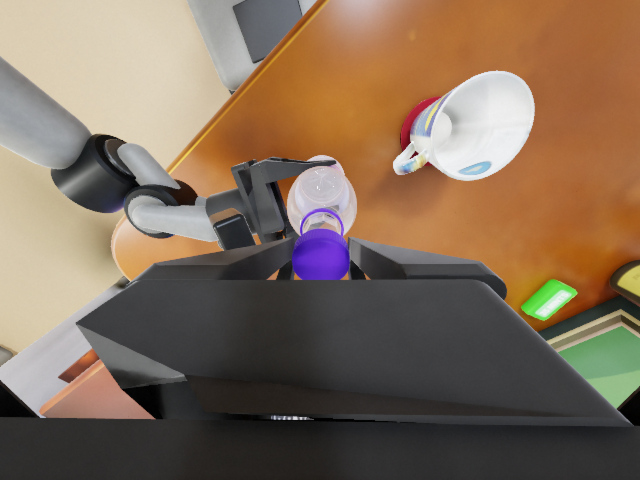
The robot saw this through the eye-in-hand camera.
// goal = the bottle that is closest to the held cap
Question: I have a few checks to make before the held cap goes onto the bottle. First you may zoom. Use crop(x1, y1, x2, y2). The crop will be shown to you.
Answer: crop(260, 200, 360, 300)
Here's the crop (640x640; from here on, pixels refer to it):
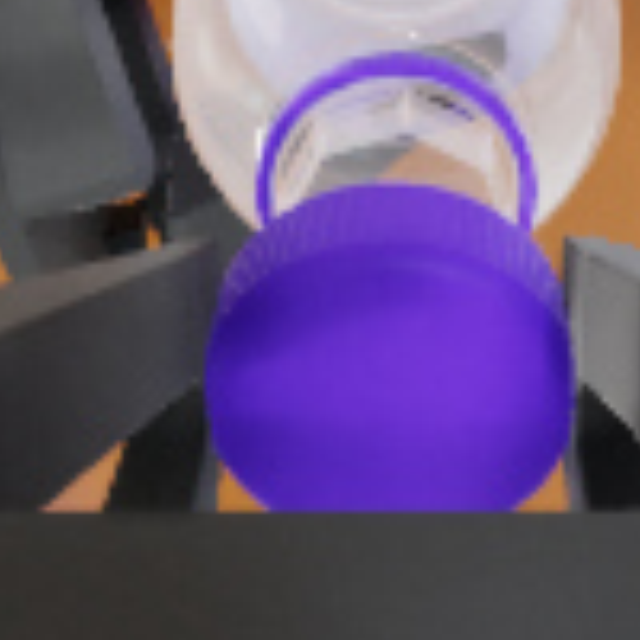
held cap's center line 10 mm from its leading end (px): (389, 406)

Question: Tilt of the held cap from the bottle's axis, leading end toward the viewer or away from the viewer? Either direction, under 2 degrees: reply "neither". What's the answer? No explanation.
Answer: toward

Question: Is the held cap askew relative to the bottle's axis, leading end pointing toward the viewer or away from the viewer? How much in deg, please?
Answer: 8 degrees toward
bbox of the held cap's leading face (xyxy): [216, 181, 566, 461]
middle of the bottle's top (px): (396, 238)
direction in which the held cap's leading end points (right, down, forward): [0.01, -0.55, 0.83]
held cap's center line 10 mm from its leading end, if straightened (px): (390, 391)
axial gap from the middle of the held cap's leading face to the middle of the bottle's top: 2.0 cm

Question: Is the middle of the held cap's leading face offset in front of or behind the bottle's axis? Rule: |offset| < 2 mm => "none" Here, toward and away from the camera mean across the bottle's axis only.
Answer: none

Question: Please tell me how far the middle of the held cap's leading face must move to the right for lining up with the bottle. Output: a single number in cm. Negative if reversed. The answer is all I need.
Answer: 0.0
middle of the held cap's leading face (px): (391, 330)
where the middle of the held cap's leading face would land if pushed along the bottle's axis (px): (392, 232)
